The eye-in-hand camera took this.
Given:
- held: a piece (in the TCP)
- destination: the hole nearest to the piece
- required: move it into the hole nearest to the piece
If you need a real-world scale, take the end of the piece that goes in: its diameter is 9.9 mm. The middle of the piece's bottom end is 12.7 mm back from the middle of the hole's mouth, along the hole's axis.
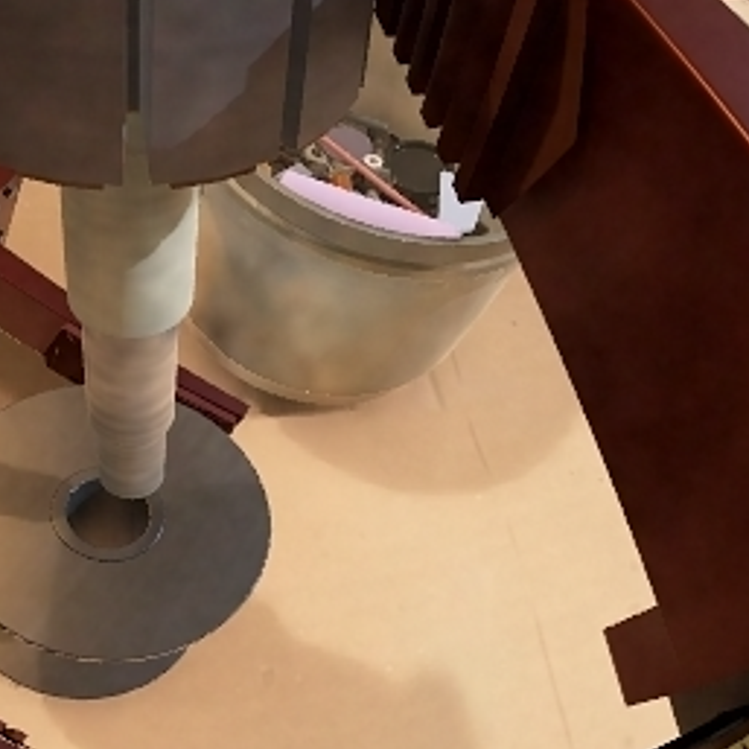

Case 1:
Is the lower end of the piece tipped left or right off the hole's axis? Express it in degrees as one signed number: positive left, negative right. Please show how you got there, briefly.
Lower end at (131, 476)
50 mm back along its center line: (129, 264)
If it were straight, that would be at (187, 306)
The difference has a component of 68.6 px left
At about 8.85 px/mm, that's 68.6 / 8.85 = 7.8 mm
Its top leans asin(7.8 / 50) = 9° that way, so its lower end points right
Answer: -9
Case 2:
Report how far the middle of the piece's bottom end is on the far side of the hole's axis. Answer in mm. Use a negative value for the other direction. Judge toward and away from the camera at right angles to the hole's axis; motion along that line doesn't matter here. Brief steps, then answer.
Lower end at (131, 476), hole at (108, 512)
Gap along the axis ≈ 12.7 mm
Pushed straight in, it lands at (122, 502)
Its miss has a component of 13.3 px farther from the camera
Scale that way ≈ 5.02 px/mm
Offset = 13.3 / 5.02 = 2.6 mm
Answer: 2.6
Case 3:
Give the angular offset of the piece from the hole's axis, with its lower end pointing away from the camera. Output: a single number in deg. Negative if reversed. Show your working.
Lower end at (131, 476)
50 mm back along its center line: (129, 264)
If it were straight, that would be at (187, 306)
The difference has a component of 30.4 px farther from the camera
At about 6.65 px/mm, that's 30.4 / 6.65 = 4.6 mm
Its top leans asin(4.6 / 50) = 5° that way, so its lower end points closer to the camera
Answer: -5
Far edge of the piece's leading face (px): (139, 452)
